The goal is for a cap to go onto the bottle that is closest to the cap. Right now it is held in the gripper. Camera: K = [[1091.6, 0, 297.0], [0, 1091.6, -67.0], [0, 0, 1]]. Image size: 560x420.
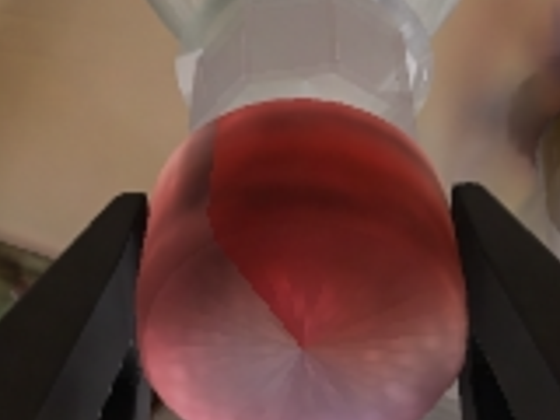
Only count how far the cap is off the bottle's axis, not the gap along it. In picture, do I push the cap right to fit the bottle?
Yes
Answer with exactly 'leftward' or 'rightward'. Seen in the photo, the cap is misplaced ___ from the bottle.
leftward
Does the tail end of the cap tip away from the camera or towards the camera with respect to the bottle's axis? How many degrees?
towards, 7 deg
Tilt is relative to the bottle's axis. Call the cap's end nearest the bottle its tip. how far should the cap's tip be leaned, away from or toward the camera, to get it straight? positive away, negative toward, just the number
-7°
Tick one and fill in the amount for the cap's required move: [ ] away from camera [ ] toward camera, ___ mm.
Toward camera, 1.6 mm
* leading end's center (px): [300, 226]
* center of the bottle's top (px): [305, 155]
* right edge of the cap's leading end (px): [453, 222]
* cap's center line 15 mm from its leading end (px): [303, 331]
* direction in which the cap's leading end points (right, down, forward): [-0.02, -0.42, 0.91]
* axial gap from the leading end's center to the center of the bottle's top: 9.1 mm
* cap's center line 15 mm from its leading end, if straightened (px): [302, 346]
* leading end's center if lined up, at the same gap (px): [306, 215]
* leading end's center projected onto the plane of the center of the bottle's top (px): [299, 165]
